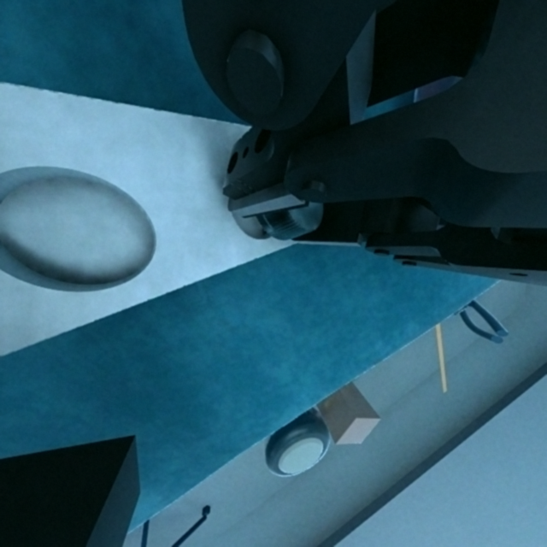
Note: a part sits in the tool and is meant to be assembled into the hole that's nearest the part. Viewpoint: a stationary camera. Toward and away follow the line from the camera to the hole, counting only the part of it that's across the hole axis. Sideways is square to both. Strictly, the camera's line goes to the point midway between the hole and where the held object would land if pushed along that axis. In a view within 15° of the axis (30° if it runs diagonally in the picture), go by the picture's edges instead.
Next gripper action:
Swing the part's tail end 11° toward the bottom of the picture and 9° nearer to the camera, pivoting on its leading end. Shift the part 3 mm toward the top of the picture and 5 mm nearer to the camera. Then guide it straight in.
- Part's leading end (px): (277, 208)
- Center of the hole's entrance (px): (260, 205)
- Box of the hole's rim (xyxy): [229, 167, 284, 239]
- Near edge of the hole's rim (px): (231, 212)
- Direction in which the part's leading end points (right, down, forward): [-0.69, 0.09, 0.72]
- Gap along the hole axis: 6 mm
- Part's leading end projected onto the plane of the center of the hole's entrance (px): (269, 209)
